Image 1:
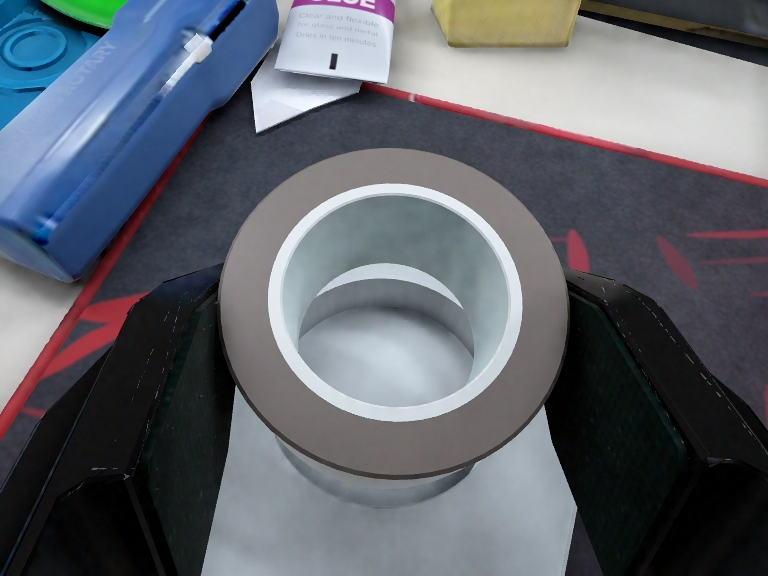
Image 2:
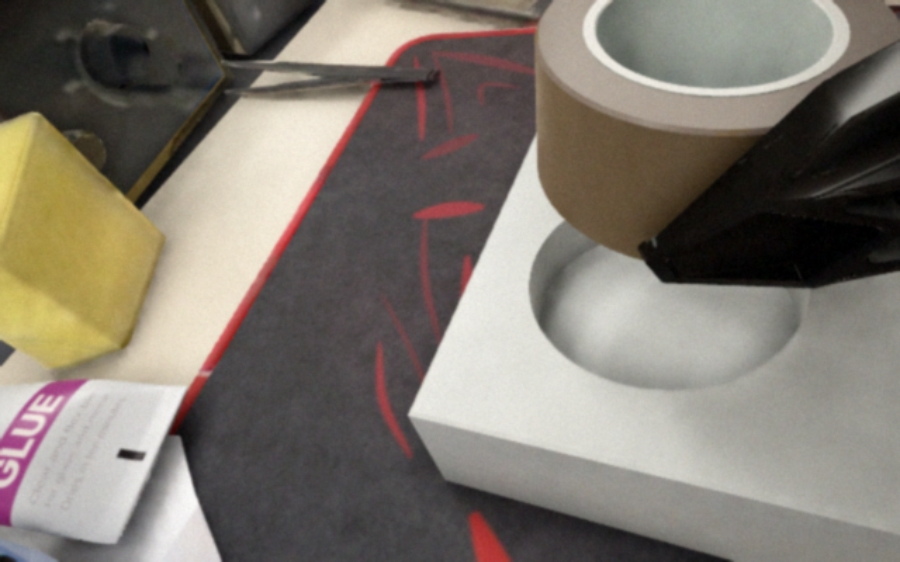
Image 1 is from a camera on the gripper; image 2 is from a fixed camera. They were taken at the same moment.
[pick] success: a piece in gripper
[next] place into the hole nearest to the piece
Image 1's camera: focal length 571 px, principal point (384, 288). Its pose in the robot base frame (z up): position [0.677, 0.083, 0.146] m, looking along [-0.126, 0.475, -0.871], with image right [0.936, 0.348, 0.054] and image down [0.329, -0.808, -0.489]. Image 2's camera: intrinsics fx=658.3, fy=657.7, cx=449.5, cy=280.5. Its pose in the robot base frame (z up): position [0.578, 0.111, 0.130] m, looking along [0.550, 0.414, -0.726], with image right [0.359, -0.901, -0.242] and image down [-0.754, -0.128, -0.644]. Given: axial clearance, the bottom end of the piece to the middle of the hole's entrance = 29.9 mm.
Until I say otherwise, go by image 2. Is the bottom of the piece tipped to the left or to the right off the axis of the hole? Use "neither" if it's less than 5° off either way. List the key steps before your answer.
Bottom at (683, 162)
20 mm back along its center line: (704, 54)
If it were straight, that would be at (686, 57)
The difference has a component of 18.4 px to the right
At about 7.3 px/mm, that's 18.4 / 7.3 = 2.5 mm
Its back end leans asin(2.5 / 20) = 7° that way, so its bottom points to the left
Answer: Left
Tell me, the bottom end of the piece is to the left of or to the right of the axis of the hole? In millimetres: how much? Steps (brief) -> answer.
Bottom at (683, 162), hole at (660, 275)
Gap along the axis ≈ 29.9 mm
Pushed straight in, it lands at (681, 277)
Its miss has a component of 20.9 px to the right
Scale that way ≈ 5.19 px/mm
Offset = 20.9 / 5.19 = 4.0 mm
Answer: Right, 4.0 mm
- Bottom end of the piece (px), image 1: (386, 343)
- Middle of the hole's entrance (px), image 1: (384, 381)
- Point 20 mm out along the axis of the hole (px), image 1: (390, 345)
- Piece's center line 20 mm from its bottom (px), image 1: (394, 304)
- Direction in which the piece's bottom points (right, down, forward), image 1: [-0.05, 0.37, 0.93]
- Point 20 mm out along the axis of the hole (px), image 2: (659, 204)
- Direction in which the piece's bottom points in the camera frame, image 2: [0.12, 0.65, 0.75]
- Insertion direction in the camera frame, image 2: [0.24, 0.64, 0.73]
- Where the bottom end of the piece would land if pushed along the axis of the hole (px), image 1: (379, 397)
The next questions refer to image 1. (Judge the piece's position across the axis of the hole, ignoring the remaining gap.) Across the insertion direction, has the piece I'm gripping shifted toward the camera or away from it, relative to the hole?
It has shifted toward the camera.
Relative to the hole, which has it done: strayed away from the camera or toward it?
toward
